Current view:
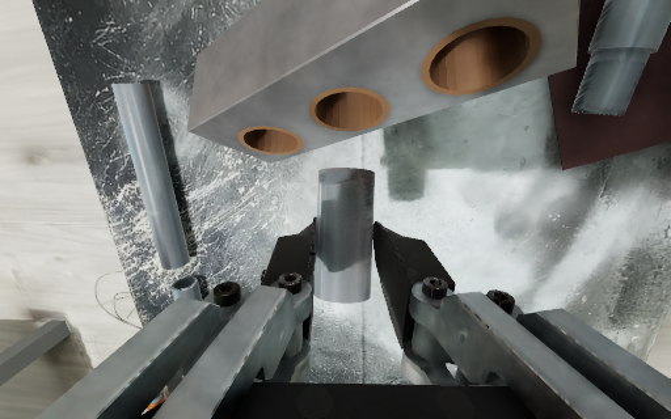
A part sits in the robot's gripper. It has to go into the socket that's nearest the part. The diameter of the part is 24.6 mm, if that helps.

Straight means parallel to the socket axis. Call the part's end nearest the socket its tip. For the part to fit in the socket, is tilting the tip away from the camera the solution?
Yes
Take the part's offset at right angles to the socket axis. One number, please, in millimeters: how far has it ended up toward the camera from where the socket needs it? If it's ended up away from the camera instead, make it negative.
-14 mm
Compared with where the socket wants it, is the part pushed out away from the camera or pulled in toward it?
Pushed out
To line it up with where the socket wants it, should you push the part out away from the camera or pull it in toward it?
Pull in
